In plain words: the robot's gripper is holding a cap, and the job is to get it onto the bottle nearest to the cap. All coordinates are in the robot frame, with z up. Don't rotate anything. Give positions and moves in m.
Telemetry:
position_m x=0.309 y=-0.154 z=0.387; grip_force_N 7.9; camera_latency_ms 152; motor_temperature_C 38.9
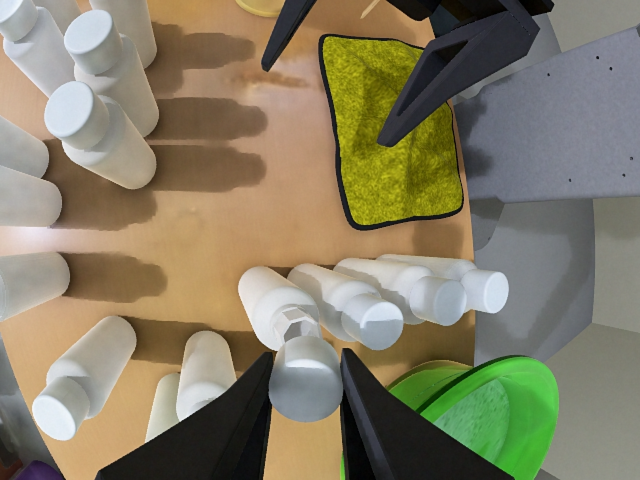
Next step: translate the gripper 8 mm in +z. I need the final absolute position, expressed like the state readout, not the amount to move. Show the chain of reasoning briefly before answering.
Now at x=0.309 y=-0.154 z=0.387
Move by x=0.000 y=0.000 z=0.008
x: 0.309 + 0.000 = 0.309
y: -0.154 + 0.000 = -0.154
z: 0.387 + 0.008 = 0.395
Answer: x=0.309 y=-0.154 z=0.395
